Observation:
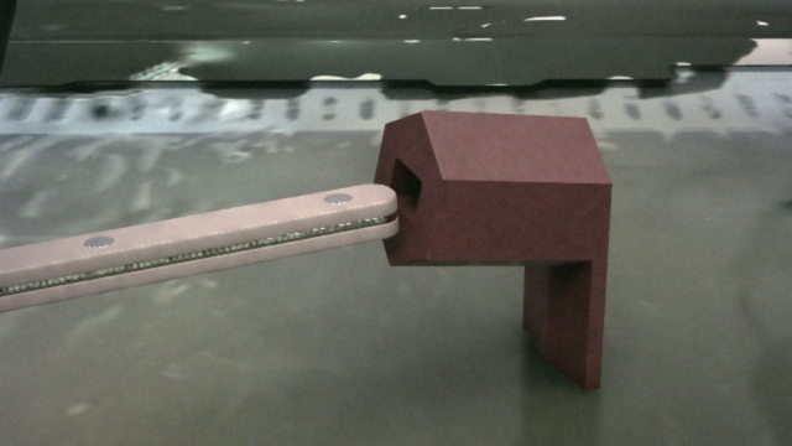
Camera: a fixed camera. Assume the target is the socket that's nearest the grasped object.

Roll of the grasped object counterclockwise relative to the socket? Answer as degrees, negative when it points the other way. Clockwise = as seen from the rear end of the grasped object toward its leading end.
7
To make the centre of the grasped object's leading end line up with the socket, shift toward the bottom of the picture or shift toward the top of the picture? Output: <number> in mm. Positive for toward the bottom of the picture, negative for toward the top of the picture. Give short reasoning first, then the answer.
Leading end at (395, 207), socket at (404, 189)
Gap along the axis ≈ 1.3 mm
Pushed straight in, it lands at (401, 207)
Its miss has a component of 17.9 px toward the bottom of the picture
Scale that way ≈ 5.24 px/mm
Offset = 17.9 / 5.24 = 3.4 mm
Answer: -3.4
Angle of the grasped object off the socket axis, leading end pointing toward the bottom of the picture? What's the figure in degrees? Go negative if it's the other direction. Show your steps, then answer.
Leading end at (395, 207)
50 mm back along its center line: (138, 253)
If it were straight, that would be at (140, 203)
The difference has a component of 51.0 px toward the bottom of the picture
At about 5.59 px/mm, that's 51.0 / 5.59 = 9.1 mm
Its rear end leans asin(9.1 / 50) = 10° that way, so its leading end points toward the top of the picture
Answer: -10
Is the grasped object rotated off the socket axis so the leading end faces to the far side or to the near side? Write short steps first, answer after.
If it were straight, the grasped object would be seen about 65° from end-on
It's seen about 71° from end-on
Its rear end leans 71 - 65 = 6° to the far side, so its leading end points to the near side
Answer: near side
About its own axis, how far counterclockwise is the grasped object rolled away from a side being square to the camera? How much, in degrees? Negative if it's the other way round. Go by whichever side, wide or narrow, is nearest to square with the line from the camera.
-21
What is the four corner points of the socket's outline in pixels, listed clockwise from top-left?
(396, 155), (422, 181), (413, 224), (387, 197)
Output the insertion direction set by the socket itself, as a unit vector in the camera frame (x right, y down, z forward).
[0.90, 0.01, 0.43]
